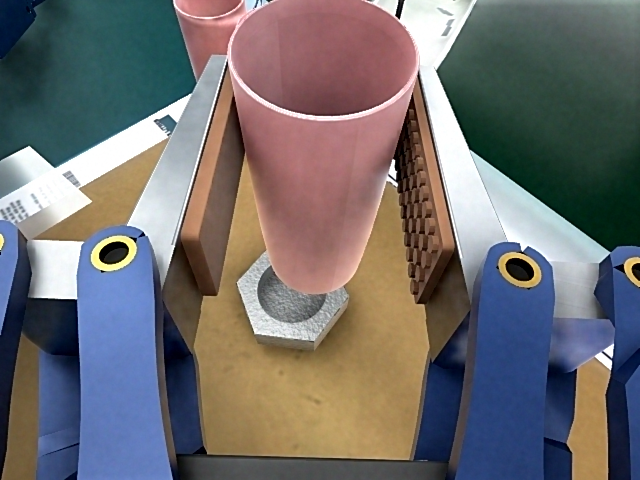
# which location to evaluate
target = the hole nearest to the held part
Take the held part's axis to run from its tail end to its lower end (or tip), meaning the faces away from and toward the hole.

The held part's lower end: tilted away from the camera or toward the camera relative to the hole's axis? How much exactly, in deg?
0.6° away
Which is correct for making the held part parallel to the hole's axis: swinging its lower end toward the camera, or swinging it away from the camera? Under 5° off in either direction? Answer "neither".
neither
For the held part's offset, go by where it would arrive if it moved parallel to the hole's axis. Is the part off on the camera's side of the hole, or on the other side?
the camera's side
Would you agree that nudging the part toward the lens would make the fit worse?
Yes
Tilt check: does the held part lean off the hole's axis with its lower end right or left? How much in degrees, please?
0.4° left
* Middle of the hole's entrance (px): (292, 289)
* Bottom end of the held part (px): (314, 252)
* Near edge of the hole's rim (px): (293, 323)
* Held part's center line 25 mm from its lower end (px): (316, 220)
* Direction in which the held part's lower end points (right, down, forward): [-0.03, 0.47, 0.88]
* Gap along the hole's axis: 6.3 cm
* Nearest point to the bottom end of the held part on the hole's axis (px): (286, 231)
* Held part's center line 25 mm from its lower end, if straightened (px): (315, 219)
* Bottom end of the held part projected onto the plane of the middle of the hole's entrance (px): (313, 306)
